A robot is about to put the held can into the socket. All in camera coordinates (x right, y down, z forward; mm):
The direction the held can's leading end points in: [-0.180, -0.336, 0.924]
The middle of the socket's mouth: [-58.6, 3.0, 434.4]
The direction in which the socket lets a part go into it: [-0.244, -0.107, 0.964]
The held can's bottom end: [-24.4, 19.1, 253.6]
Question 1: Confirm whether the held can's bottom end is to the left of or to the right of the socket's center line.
Left

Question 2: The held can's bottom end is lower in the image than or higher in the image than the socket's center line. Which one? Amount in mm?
Higher, 4 mm

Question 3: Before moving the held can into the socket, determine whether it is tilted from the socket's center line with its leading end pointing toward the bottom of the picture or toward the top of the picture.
Up

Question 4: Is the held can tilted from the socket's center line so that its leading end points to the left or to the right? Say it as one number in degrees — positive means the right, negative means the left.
3.4
